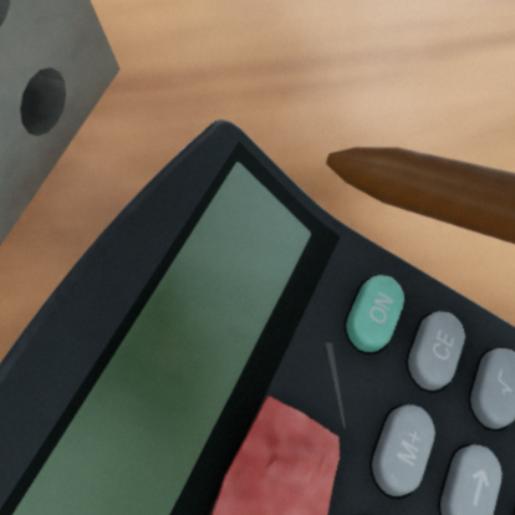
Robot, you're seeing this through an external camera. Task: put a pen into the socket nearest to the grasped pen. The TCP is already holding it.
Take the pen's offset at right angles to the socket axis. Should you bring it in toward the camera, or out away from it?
In toward the camera
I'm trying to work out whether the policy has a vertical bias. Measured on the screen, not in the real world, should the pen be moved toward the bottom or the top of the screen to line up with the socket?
Bottom
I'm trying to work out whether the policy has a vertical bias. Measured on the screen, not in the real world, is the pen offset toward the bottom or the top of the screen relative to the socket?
Top
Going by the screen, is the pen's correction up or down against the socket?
The correction is down on the screen.
